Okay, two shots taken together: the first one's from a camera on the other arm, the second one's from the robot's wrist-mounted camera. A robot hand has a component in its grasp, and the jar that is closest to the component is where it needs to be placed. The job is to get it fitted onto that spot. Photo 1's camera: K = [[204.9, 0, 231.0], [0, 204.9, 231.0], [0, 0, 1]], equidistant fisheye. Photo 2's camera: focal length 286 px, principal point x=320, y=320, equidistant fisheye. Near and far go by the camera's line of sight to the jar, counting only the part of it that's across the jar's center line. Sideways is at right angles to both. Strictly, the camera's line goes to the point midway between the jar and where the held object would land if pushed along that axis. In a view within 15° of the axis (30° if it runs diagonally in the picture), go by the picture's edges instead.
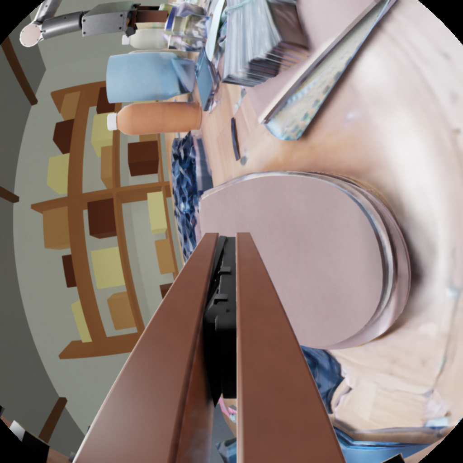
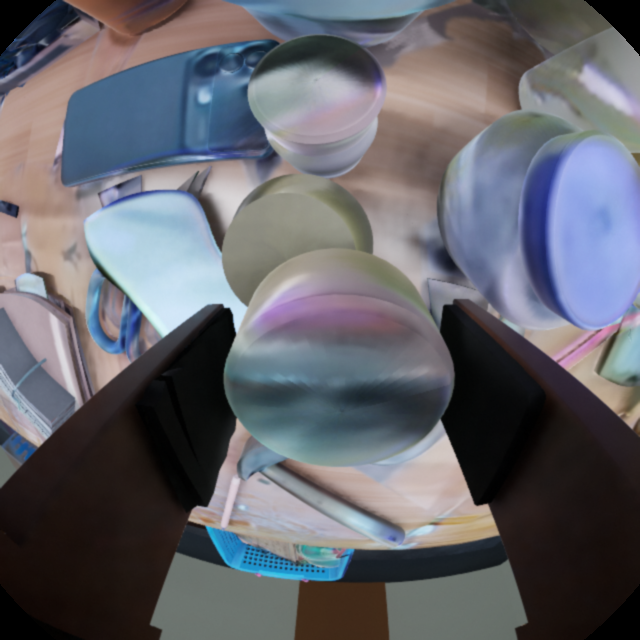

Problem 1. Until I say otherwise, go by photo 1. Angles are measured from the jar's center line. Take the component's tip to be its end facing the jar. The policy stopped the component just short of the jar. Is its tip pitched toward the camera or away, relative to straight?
Its tip is pitched away from the camera.
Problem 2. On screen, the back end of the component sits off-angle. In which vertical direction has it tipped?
Up
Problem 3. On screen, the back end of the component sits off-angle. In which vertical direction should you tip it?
Down
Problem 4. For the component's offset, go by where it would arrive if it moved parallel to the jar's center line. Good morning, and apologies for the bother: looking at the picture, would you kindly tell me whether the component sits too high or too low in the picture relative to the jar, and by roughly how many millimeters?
Too high, by 21.3 mm
